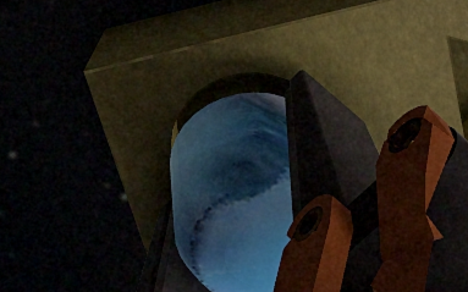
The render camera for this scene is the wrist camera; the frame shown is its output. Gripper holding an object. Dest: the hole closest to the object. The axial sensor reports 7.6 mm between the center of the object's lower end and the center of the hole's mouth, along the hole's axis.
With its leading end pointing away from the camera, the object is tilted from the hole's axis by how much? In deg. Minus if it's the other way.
-7
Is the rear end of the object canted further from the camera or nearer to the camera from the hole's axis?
further
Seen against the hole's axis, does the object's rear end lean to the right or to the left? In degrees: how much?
6° right
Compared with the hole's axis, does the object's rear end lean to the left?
no
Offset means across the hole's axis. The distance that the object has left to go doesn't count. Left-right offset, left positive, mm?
0.6 mm
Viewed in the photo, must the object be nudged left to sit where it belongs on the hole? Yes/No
No
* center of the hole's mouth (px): [251, 146]
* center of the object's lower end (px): [249, 161]
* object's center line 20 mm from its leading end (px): [260, 214]
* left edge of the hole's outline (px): [171, 149]
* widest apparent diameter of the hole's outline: 160 px
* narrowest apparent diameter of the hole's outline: 143 px
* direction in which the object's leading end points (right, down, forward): [-0.10, -0.44, 0.89]
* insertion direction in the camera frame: [0.01, -0.33, 0.94]
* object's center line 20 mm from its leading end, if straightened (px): [250, 205]
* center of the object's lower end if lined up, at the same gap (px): [252, 161]
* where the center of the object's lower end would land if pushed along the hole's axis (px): [249, 146]
